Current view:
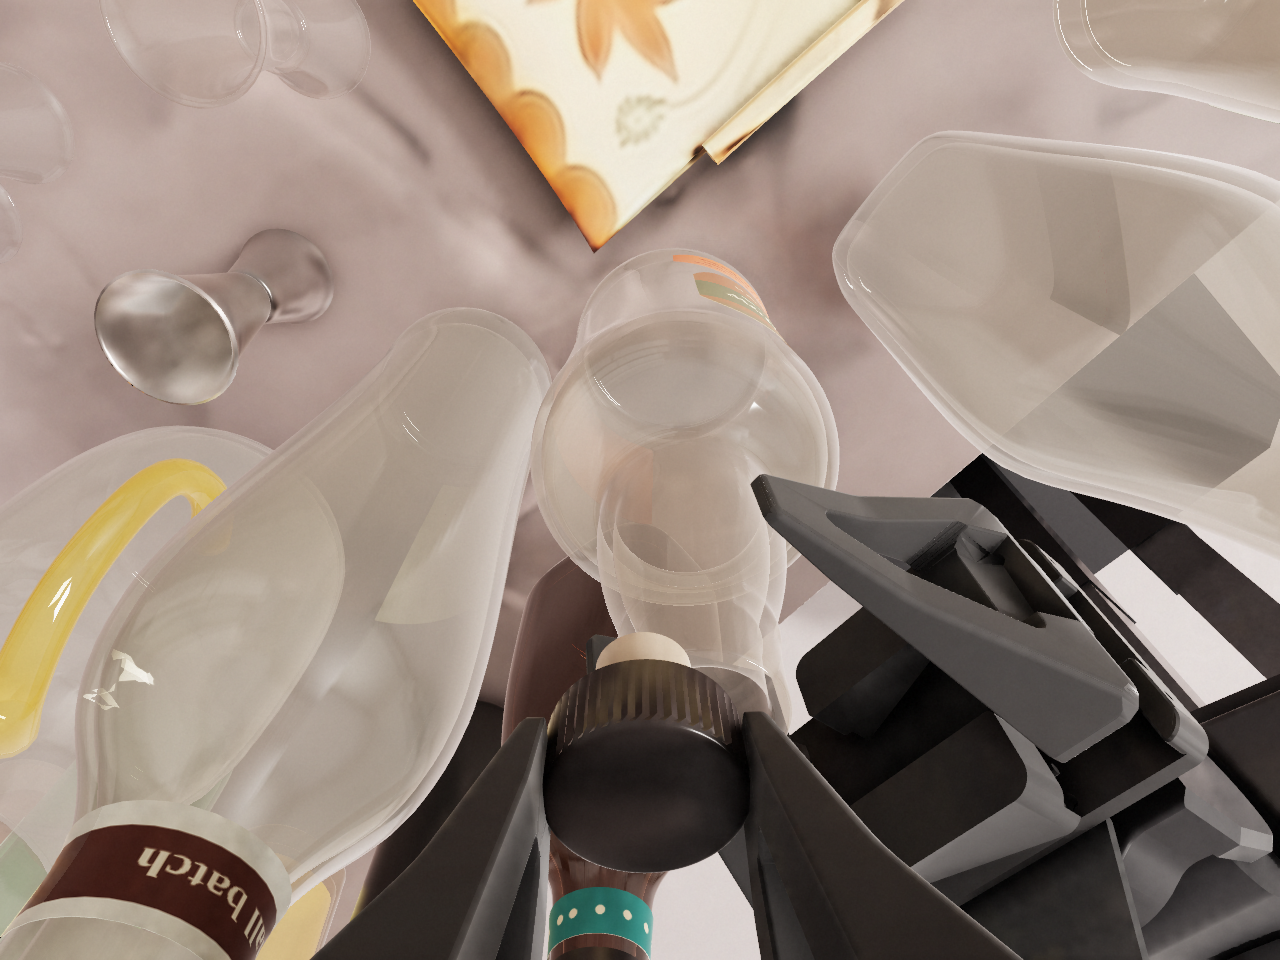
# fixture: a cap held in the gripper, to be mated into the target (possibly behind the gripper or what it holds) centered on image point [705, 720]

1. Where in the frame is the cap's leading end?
[643, 666]
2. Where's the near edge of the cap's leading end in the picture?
[640, 628]
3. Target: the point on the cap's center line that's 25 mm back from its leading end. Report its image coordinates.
[646, 789]
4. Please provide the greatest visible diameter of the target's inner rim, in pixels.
134 px
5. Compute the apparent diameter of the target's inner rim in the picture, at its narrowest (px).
99 px
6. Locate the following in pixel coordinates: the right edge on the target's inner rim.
[772, 718]
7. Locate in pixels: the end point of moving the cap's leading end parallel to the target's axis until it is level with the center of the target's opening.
[643, 662]
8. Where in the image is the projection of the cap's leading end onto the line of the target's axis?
[705, 724]
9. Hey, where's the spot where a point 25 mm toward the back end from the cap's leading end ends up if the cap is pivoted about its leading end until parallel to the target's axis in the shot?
[641, 794]
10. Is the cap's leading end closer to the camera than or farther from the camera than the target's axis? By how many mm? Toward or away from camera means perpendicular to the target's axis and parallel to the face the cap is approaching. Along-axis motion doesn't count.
Closer, 13.1 mm
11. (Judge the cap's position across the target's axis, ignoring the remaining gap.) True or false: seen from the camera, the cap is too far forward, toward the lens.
True
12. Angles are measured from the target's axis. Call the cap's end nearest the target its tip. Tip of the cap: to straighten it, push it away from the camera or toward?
Toward
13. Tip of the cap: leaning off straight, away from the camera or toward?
Away
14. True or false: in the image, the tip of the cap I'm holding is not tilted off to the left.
False
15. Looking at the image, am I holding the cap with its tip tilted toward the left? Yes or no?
Yes
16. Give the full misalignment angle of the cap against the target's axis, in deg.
2°
